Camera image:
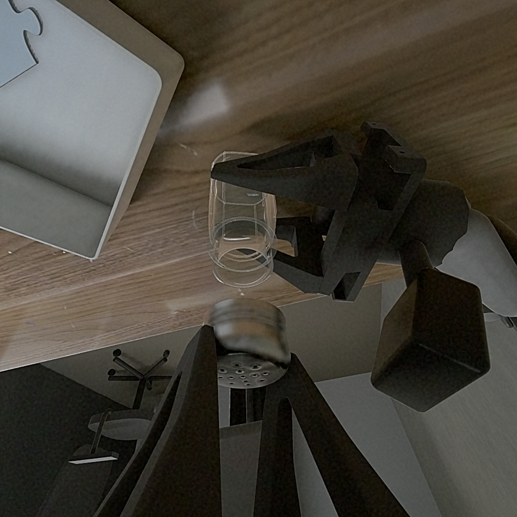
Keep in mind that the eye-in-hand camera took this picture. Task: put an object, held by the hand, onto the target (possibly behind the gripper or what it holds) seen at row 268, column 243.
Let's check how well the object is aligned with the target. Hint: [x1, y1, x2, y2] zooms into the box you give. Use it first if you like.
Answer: [110, 190, 330, 410]
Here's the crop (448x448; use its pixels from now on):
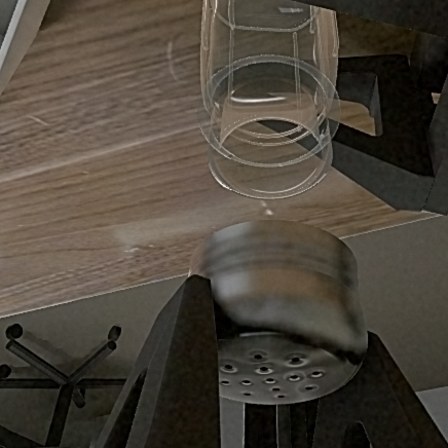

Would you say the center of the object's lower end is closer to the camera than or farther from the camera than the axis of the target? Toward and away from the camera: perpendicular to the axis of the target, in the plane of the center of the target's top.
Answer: farther

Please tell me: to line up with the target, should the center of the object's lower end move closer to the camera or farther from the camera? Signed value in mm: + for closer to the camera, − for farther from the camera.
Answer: 1.8

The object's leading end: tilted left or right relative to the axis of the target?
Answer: right

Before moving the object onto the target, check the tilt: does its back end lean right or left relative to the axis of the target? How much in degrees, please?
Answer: 3 deg left
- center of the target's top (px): (270, 159)
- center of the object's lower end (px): (274, 271)
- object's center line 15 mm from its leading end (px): (271, 343)
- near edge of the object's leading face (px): (272, 218)
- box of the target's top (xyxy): [207, 111, 332, 200]
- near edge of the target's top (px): (269, 110)
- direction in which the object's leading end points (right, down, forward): [-0.01, -0.67, 0.74]
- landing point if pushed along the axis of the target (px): (271, 164)
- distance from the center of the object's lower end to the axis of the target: 1.8 mm
